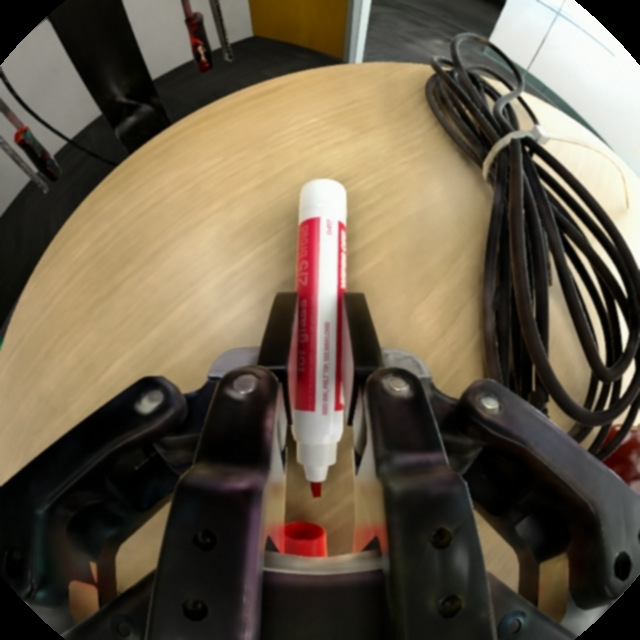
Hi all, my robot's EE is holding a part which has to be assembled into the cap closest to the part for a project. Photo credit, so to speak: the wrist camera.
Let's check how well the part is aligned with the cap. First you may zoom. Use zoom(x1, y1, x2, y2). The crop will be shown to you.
zoom(220, 400, 390, 570)
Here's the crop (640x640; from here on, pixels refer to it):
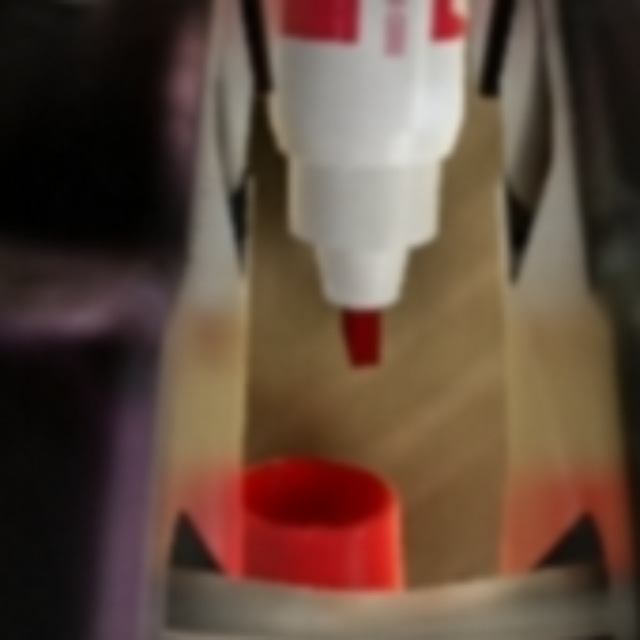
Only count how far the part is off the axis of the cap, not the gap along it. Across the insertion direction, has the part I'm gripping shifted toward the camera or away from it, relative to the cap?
It has shifted away from the camera.
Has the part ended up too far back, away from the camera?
Yes
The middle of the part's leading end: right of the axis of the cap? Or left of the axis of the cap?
Right
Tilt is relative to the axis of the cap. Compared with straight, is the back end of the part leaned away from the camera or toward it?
Toward the camera
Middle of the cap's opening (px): [311, 493]
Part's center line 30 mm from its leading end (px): [369, 45]
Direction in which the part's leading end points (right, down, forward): [-0.02, 0.98, -0.20]
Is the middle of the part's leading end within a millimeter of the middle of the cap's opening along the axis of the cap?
No
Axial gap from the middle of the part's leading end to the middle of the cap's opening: 13.6 mm
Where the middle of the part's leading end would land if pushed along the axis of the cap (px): [358, 487]
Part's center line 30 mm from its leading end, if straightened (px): [370, 44]
